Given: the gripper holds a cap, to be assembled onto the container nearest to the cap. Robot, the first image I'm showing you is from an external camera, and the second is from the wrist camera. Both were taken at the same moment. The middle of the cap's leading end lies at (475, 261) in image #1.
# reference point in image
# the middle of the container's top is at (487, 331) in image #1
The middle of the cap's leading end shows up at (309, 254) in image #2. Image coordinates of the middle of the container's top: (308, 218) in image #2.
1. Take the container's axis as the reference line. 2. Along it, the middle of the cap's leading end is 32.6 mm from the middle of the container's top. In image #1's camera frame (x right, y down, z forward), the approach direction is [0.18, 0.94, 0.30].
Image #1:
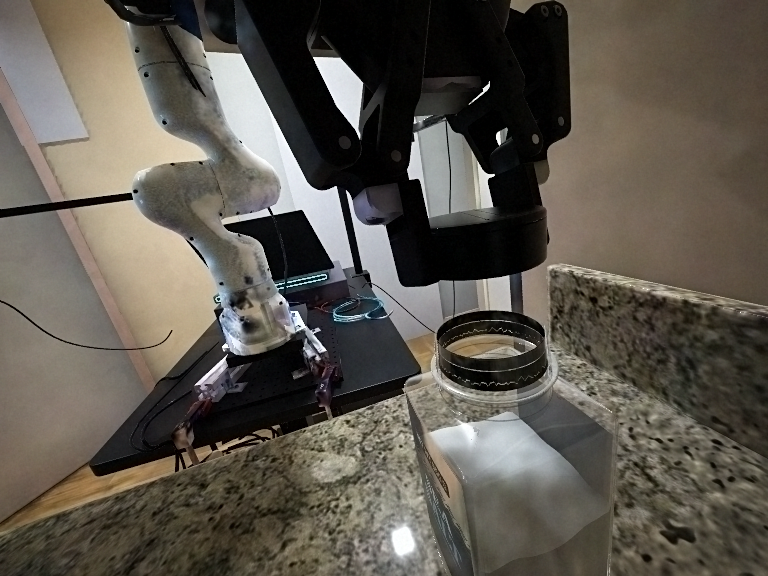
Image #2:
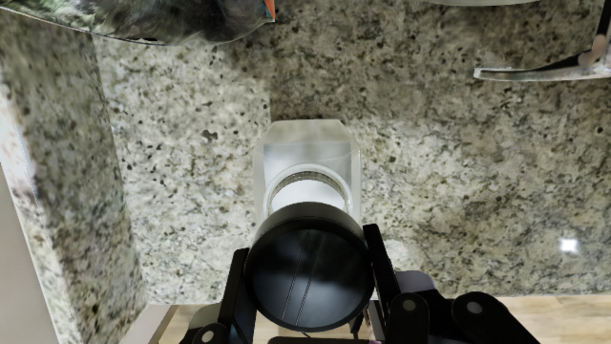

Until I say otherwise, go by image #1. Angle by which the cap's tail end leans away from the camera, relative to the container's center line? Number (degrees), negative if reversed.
1

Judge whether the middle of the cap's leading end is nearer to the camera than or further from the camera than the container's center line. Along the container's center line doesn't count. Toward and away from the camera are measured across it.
further

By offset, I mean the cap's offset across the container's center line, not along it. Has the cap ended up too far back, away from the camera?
Yes

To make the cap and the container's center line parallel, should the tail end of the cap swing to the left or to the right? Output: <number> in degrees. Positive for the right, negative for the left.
-1

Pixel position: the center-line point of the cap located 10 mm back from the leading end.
(473, 238)

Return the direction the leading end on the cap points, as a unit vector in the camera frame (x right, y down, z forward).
[0.17, 0.94, 0.29]

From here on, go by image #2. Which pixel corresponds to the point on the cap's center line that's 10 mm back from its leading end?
(309, 267)

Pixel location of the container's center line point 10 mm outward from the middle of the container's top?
(308, 226)

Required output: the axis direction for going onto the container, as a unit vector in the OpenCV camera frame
[0.00, -0.29, 0.96]

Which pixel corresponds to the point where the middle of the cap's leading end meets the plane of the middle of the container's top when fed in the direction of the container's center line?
(309, 223)

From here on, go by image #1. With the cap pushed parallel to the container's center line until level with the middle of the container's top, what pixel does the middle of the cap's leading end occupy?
(481, 328)
